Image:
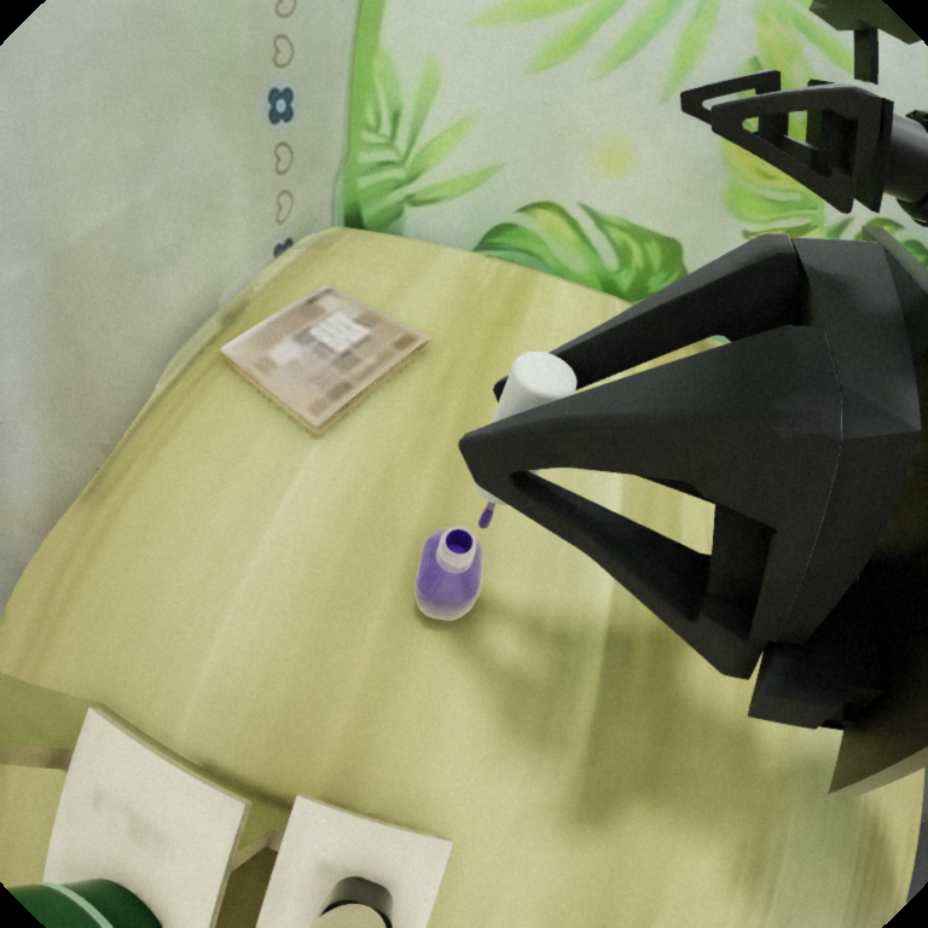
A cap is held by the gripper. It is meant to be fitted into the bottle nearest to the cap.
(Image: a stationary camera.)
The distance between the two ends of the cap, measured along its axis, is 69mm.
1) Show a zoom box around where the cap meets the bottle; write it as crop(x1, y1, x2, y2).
crop(400, 450, 530, 580)
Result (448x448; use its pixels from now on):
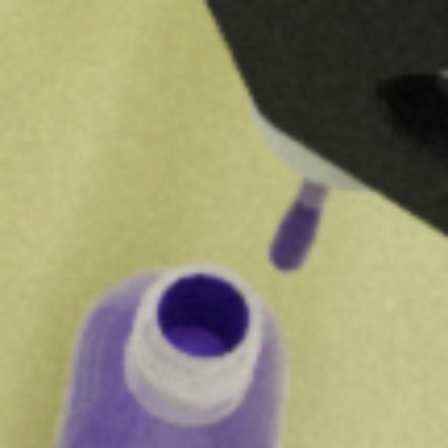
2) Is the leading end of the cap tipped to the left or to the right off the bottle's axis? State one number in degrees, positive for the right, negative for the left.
-1
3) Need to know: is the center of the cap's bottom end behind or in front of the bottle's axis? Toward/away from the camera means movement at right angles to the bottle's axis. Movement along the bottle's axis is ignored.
behind
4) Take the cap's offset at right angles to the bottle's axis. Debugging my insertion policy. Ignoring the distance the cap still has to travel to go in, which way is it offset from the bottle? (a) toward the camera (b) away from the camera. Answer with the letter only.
b
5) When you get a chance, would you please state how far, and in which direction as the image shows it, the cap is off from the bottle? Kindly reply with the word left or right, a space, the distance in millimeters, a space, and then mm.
right 6 mm
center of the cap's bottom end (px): (285, 259)
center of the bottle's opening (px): (203, 315)
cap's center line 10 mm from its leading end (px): (306, 209)
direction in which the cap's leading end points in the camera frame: [-0.16, 0.58, 0.80]
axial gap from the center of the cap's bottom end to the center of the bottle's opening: 0.006 m
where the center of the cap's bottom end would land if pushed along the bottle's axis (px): (274, 286)
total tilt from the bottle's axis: 1°
